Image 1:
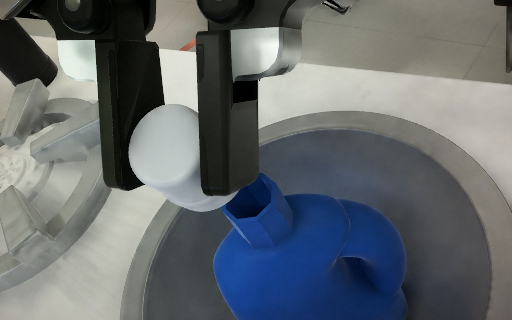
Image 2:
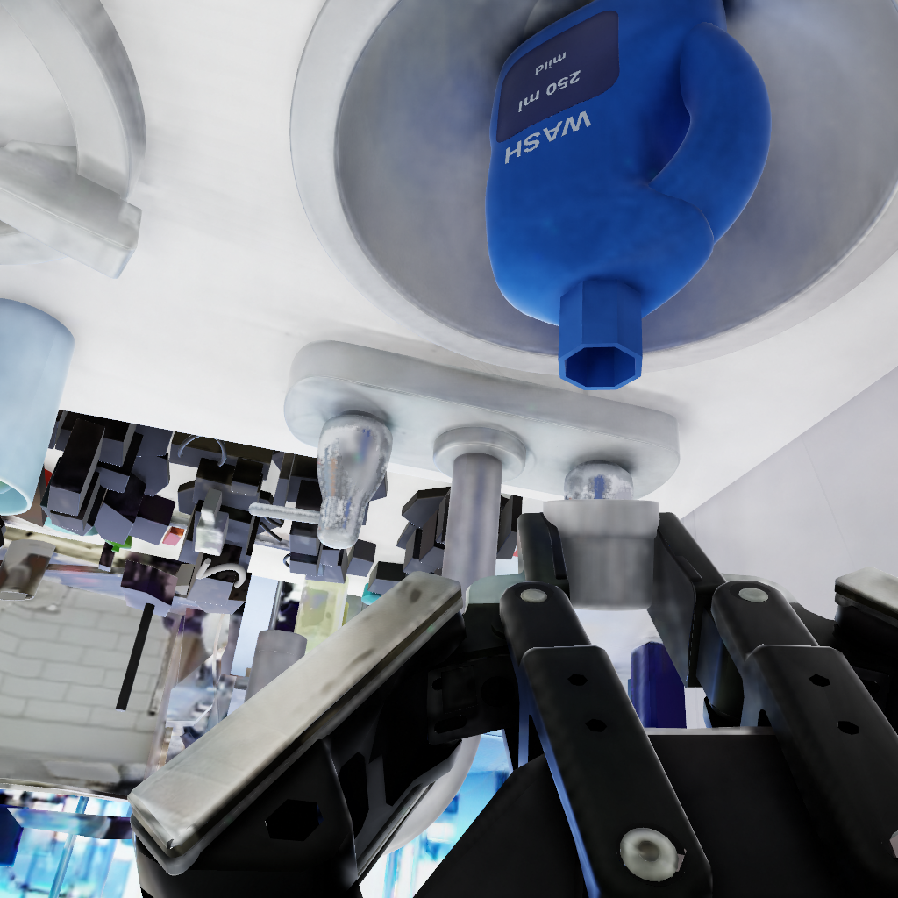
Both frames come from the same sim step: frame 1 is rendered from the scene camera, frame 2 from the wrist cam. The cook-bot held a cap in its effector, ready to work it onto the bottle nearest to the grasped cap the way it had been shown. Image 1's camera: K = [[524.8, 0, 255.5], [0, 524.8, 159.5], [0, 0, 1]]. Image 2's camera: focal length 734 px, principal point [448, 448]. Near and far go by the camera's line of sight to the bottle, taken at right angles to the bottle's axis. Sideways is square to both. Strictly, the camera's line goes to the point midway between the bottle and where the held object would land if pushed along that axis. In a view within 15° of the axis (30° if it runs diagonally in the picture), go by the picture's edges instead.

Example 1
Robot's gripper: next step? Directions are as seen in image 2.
Tilt the cap's tail end 22.2 deg towards the camera, pivoting on its leading end. Move the cap 9.3 mm towards the camera. Then slide it straight on.
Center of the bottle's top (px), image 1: [248, 197]
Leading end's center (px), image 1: [206, 167]
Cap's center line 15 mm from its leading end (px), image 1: [180, 152]
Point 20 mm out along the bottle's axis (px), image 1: [224, 161]
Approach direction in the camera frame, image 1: [0.35, 0.59, 0.72]
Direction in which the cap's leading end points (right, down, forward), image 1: [0.36, 0.25, 0.90]
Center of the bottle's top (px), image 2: [600, 368]
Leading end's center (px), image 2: [600, 501]
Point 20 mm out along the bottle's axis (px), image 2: [600, 443]
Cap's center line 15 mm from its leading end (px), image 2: [601, 569]
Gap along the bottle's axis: 29.8 mm
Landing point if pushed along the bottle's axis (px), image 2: [599, 390]
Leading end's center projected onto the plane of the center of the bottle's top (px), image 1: [245, 221]
